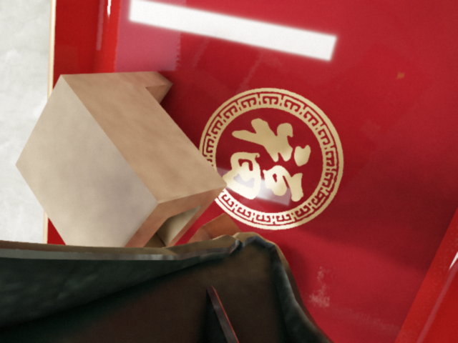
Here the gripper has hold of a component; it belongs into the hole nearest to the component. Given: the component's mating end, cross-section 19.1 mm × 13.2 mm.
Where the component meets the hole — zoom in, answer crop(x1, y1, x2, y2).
crop(100, 130, 270, 300)
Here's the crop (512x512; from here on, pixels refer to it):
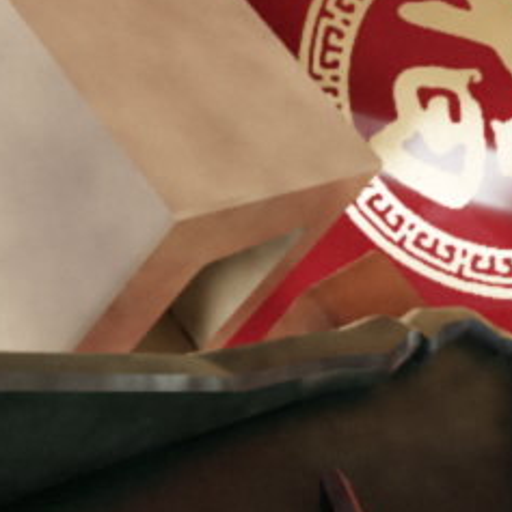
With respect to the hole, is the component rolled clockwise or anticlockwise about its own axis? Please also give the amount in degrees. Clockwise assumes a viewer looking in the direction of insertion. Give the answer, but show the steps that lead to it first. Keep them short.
Across its leading end, its midline runs from x=247, y=368 to x=343, y=253
Matched to the hole, that would run from x=247, y=368 to x=343, y=253
So it's rolled about 0°
Answer: 0°
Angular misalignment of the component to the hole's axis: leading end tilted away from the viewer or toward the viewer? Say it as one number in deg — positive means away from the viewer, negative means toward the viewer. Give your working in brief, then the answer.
If it were straight, the component would be seen about 78° from end-on
It's seen about 74° from end-on
Its back end leans 78 - 74 = 4° toward the viewer, so its leading end points away from the viewer
Answer: +4
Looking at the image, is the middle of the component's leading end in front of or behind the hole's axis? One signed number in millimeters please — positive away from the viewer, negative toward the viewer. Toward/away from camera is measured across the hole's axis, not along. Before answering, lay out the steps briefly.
Leading end at x=293, y=312, hole at x=204, y=308
Gap along the axis ≈ 4.0 mm
Pushed straight in, it lands at x=270, y=283
Its miss has a component of 20.5 px away from the viewer
Scale that way ≈ 2.48 px/mm
Offset = 20.5 / 2.48 = 8.3 mm
Answer: +8.3
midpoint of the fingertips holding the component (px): x=325, y=371
